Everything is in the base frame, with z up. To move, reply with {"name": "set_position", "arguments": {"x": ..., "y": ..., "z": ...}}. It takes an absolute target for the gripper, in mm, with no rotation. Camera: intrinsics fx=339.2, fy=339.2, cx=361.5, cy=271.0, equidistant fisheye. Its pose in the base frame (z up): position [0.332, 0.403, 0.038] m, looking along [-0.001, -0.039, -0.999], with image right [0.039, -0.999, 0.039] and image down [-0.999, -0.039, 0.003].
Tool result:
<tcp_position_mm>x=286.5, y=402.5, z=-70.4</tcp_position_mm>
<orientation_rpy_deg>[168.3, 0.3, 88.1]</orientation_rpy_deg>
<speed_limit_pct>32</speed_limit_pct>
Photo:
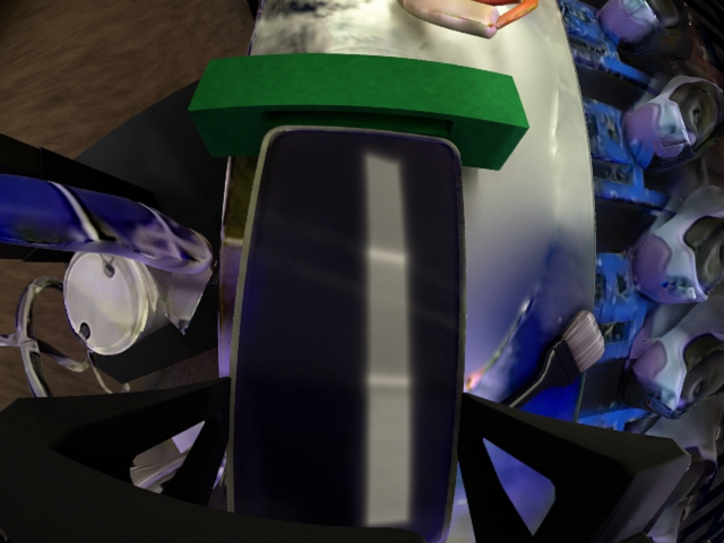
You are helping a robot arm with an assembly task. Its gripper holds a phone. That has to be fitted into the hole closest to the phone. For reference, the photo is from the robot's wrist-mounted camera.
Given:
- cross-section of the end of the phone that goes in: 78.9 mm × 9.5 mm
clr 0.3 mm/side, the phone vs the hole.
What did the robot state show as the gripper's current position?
x=286.5, y=402.5, z=-70.4

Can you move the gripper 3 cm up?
{"name": "set_position", "arguments": {"x": 286.5, "y": 402.5, "z": -40.4}}
